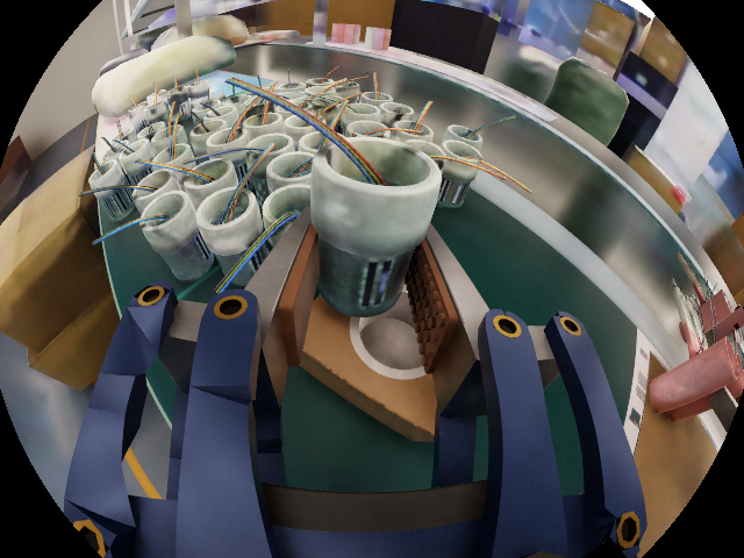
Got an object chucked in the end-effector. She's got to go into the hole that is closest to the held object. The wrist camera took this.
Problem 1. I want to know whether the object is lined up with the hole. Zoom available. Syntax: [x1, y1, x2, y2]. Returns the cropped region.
[140, 0, 580, 440]
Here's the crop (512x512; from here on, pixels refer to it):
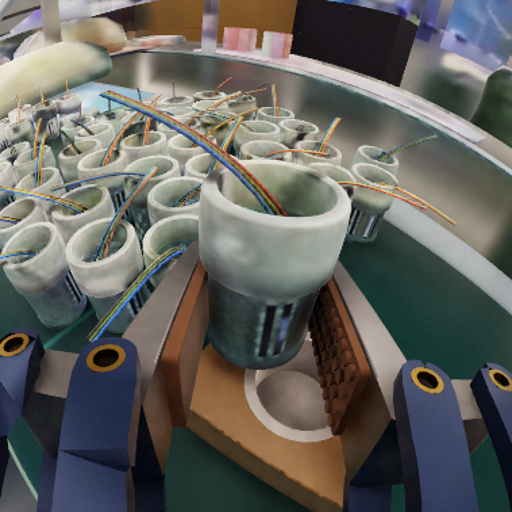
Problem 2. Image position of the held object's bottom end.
[256, 328]
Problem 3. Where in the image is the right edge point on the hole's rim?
[351, 396]
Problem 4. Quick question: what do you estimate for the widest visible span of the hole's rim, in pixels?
99
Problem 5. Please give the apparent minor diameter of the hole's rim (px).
89
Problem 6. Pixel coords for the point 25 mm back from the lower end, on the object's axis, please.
[264, 273]
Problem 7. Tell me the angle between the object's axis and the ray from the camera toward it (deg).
39
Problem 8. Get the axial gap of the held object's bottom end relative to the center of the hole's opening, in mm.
10
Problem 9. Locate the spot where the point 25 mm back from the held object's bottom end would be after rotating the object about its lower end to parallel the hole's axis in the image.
[263, 278]
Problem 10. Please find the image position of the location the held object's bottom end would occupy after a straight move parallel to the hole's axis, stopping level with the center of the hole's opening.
[254, 342]
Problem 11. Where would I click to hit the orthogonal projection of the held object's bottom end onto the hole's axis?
[311, 370]
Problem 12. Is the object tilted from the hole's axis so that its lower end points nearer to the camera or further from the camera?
Nearer
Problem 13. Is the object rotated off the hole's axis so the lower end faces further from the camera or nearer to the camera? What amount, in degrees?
5° nearer
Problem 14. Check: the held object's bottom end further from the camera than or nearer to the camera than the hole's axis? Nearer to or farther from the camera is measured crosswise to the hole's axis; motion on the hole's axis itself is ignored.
Further
